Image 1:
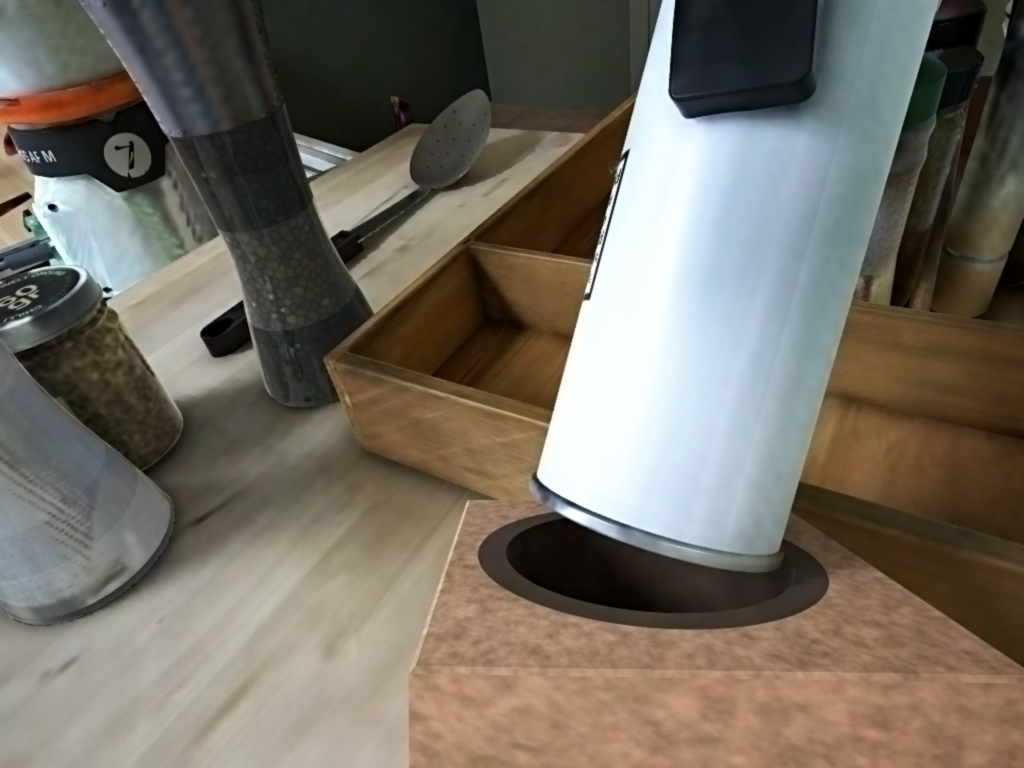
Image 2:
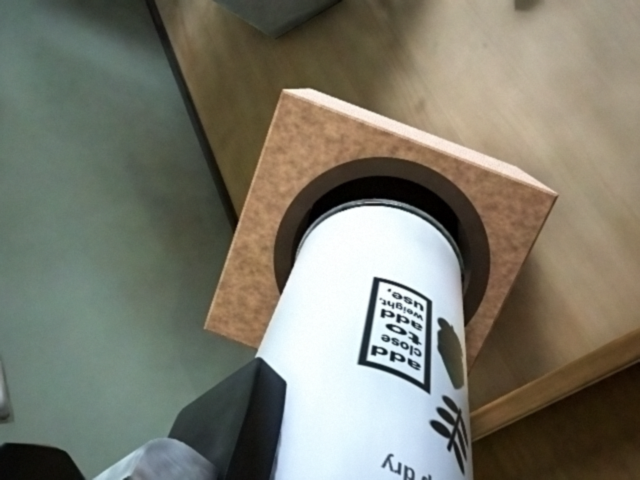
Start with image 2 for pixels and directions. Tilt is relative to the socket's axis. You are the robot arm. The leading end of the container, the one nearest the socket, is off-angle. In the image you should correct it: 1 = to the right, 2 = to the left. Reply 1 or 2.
2
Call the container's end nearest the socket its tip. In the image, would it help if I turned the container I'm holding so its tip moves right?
No
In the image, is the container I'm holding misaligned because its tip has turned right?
Yes
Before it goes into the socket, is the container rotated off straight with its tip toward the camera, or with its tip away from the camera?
It's rotated with its tip toward the camera.
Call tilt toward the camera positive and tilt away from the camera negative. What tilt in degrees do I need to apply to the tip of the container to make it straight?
-14°
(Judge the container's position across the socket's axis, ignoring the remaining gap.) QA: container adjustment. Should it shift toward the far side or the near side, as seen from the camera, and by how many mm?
Near side, 0.9 mm
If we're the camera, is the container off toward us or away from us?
away from us
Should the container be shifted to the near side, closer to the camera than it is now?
Yes
